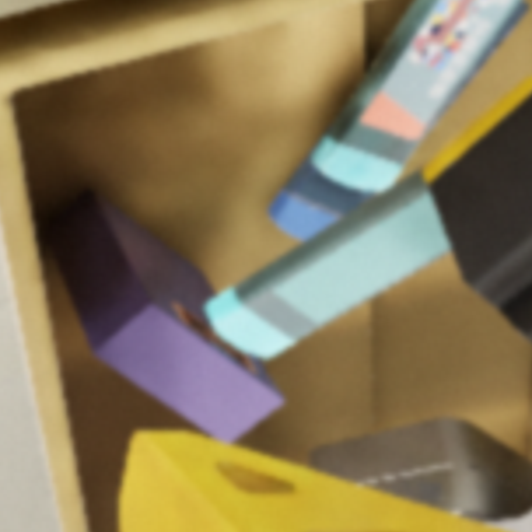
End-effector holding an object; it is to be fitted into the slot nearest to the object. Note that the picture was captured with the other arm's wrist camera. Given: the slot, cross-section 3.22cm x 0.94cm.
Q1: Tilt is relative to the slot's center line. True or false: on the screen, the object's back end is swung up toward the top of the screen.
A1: False
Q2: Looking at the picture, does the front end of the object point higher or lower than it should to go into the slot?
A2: higher
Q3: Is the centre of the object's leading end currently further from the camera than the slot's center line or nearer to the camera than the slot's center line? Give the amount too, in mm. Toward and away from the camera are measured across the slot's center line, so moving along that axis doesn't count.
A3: Hard to tell from this view: somewhere between 6.0 mm nearer and 17.0 mm further. I'd look again from closer, or from another side.
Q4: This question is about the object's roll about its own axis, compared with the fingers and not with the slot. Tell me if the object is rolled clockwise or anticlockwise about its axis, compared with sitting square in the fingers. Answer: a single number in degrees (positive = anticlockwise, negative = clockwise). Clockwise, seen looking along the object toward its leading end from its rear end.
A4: -1
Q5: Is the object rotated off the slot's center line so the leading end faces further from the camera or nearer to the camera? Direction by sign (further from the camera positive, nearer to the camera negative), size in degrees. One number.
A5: 8
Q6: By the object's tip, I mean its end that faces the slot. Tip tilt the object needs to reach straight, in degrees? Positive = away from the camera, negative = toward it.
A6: -8°
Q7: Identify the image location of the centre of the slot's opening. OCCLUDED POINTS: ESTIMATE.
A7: (215, 338)
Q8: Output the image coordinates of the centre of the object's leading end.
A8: (227, 336)
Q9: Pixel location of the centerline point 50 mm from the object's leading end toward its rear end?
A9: (360, 256)
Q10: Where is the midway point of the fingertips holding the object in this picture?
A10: (501, 158)
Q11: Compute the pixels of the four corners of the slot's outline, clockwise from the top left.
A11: (178, 306), (241, 352), (252, 370), (188, 323)
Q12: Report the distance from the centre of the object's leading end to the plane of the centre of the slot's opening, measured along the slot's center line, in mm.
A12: 3.7 mm
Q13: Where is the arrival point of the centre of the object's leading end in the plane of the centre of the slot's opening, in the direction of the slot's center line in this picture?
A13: (219, 343)
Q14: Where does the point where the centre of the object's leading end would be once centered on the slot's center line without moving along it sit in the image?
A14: (223, 331)
